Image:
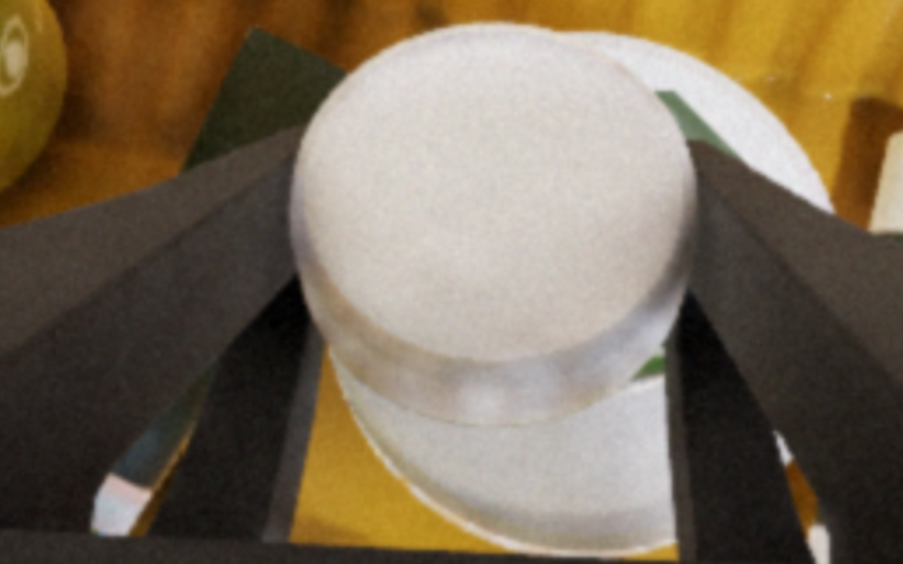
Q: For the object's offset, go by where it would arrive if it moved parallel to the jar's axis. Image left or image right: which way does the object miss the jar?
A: Image left
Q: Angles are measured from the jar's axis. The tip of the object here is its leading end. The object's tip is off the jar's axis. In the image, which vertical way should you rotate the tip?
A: Up
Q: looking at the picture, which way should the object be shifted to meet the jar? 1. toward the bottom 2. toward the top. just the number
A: 2
